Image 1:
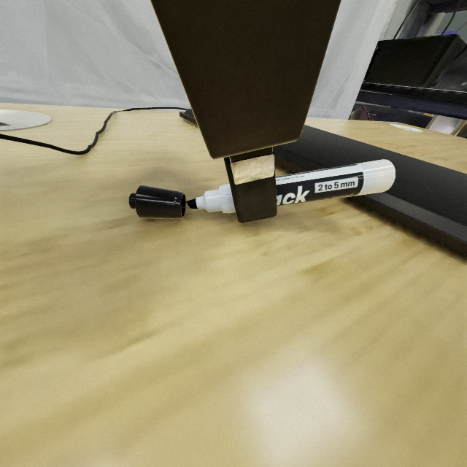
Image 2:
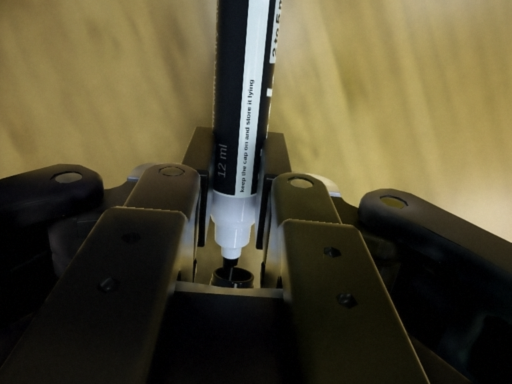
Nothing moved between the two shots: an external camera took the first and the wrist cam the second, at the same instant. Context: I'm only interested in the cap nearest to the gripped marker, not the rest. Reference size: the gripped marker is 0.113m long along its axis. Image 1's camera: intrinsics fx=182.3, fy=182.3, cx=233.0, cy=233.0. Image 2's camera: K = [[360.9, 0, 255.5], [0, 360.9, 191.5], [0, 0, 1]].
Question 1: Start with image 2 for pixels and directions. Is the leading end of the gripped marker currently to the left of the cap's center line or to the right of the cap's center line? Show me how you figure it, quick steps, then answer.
Leading end at [227, 270], cap at [233, 273]
Gap along the axis ≈ 1.0 mm
Pushed straight in, it lands at [226, 272]
Its miss has a component of 6.8 px to the left
Scale that way ≈ 2.78 px/mm
Offset = 6.8 / 2.78 = 2.4 mm
Answer: Left
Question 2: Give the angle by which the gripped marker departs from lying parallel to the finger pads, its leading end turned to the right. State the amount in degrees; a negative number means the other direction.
1
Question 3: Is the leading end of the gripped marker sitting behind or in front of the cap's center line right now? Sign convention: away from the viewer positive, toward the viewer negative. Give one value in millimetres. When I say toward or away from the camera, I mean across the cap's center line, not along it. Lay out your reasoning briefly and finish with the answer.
Image 2: leading end at [227, 270], cap at [233, 273]
Image 1: leading end at [186, 204], cap at [183, 205]
Let g be the gap along the axis, d the offset away from image 2's camera, and s the offset to the right in image 2
s ≈ -2.4 mm
In image 2 it looks 1.1 mm out along the axis: 0.93 g + 0.37 d = 1.1
In image 1 it looks -1.0 mm across the axis (down is positive): 0.85 d + 0.53 s = -1.0
Solving: g = 1.1 mm, d = 0.3 mm
Answer: 0.3
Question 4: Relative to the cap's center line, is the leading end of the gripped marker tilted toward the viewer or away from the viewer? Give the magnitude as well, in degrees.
14° away
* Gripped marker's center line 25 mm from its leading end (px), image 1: [228, 197]
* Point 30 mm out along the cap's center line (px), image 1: [235, 210]
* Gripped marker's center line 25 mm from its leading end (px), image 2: [231, 207]
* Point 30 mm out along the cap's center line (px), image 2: [244, 192]
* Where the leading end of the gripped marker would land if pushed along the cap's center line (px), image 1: [184, 203]
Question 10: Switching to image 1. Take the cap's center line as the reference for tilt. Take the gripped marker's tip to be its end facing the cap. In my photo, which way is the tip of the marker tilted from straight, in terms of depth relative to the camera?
Away from the camera
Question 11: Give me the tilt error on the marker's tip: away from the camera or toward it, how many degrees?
Away from the camera, 5°
